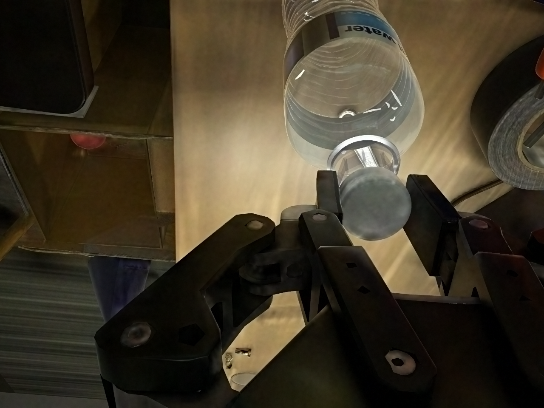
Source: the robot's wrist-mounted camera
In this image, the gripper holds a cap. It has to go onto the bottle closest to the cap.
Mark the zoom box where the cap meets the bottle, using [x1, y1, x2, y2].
[310, 130, 430, 250]
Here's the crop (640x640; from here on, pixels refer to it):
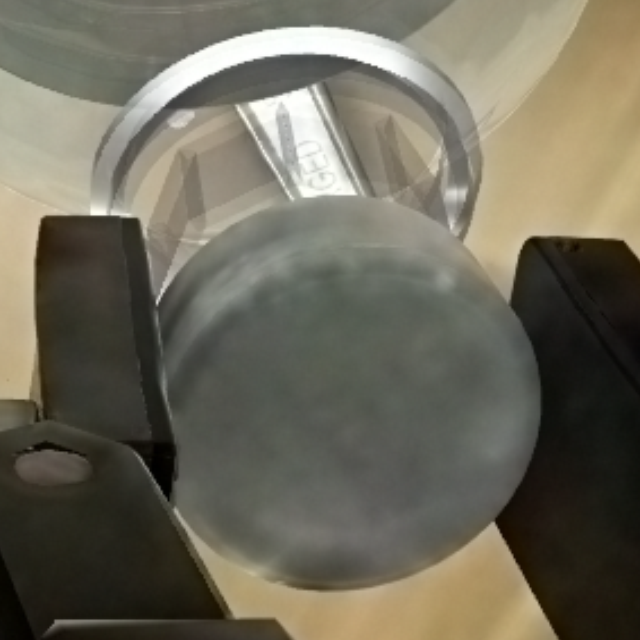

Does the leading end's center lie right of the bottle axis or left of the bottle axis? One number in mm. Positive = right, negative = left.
0.0

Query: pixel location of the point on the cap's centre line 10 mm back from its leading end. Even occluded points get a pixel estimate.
(345, 431)

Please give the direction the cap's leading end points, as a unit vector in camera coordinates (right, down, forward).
[0.04, -0.46, 0.89]

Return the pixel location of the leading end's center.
(320, 366)

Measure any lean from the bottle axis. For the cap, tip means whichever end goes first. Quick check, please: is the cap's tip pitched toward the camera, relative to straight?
No

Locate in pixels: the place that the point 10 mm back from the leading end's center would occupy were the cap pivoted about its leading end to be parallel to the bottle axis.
(340, 470)

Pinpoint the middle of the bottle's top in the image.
(304, 281)

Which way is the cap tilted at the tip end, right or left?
Left

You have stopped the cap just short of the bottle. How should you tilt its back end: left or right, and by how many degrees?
Left, 4.5°

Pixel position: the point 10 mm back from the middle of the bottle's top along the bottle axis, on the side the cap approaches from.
(323, 380)

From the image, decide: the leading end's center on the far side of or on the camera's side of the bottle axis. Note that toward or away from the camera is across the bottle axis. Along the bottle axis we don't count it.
Far side

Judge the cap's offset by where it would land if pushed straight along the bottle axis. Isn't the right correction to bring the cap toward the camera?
Yes

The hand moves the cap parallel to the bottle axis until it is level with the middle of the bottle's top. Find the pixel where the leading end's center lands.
(309, 306)
